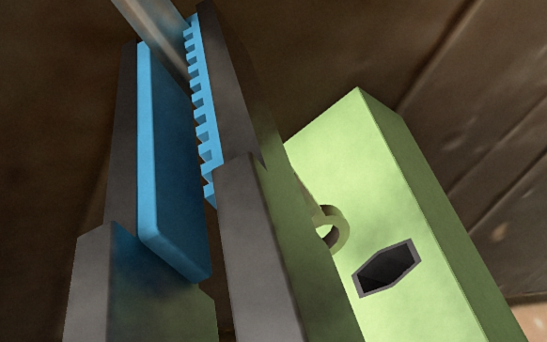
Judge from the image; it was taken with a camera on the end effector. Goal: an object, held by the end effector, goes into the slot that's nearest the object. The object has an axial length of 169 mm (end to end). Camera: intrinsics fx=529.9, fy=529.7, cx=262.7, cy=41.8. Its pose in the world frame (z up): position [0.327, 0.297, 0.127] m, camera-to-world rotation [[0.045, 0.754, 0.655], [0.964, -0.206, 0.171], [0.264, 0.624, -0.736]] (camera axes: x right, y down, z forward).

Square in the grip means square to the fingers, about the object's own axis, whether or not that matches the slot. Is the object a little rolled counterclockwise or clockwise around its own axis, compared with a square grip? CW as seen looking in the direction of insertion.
Counterclockwise
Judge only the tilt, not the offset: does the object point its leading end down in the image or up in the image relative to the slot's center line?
Down
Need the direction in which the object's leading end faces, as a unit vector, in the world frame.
[0.91, 0.38, 0.18]
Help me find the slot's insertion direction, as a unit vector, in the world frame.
[0.76, 0.65, 0.00]
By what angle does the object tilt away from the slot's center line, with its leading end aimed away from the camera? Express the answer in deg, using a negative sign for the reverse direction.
5
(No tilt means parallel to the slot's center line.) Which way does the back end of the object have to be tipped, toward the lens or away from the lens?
Away from the lens
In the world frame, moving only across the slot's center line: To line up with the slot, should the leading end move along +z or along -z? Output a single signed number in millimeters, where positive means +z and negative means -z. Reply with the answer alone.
5.9
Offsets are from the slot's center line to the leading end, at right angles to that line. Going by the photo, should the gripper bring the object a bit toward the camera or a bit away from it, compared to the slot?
A bit toward the camera, 7.9 mm.
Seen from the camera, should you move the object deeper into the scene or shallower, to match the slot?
Shallower
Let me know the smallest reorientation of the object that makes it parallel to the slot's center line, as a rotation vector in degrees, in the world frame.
[-7, 8, 18]
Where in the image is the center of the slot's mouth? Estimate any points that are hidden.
(384, 268)
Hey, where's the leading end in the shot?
(331, 248)
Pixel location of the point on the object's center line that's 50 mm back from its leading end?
(249, 141)
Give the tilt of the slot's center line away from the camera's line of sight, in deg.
32 degrees
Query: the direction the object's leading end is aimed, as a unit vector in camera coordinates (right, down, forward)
[0.46, 0.72, 0.53]
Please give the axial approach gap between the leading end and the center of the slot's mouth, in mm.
17.0 mm
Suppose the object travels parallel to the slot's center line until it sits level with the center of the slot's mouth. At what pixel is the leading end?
(363, 259)
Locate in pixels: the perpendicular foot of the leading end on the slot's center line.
(352, 257)
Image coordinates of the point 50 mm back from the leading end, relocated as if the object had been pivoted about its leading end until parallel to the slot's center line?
(204, 205)
